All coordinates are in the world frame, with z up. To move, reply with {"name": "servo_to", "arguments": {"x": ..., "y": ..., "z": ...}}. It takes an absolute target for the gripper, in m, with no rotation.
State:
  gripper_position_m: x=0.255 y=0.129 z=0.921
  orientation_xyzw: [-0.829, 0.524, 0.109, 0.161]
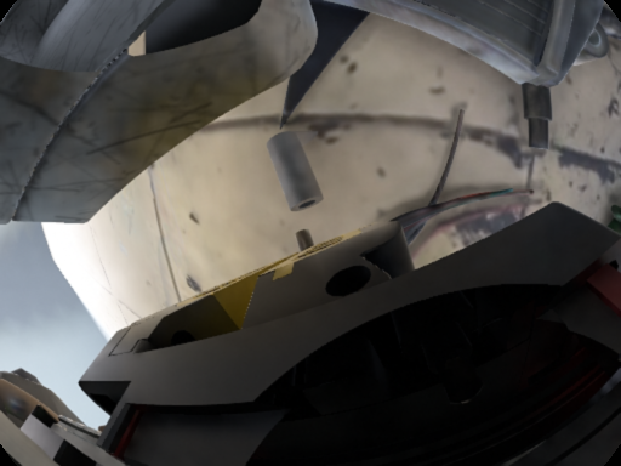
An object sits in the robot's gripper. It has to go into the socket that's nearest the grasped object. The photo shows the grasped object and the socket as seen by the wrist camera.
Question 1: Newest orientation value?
[-0.829, 0.524, 0.109, 0.161]
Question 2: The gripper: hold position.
{"name": "servo_to", "arguments": {"x": 0.255, "y": 0.129, "z": 0.921}}
